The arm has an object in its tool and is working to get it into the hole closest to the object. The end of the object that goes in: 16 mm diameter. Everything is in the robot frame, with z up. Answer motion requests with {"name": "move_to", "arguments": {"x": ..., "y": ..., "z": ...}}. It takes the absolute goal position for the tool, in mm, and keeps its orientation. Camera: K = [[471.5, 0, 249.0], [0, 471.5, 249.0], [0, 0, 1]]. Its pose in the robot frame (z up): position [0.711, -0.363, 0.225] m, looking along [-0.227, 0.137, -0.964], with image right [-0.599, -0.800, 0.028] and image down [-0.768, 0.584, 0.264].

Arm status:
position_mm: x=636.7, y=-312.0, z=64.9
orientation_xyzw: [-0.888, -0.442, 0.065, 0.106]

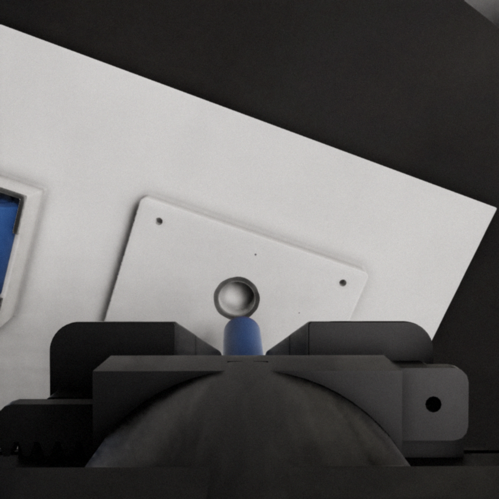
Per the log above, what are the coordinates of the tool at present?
x=636.7, y=-312.0, z=64.9

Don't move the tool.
{"name": "move_to", "arguments": {"x": 636.7, "y": -312.0, "z": 64.9}}
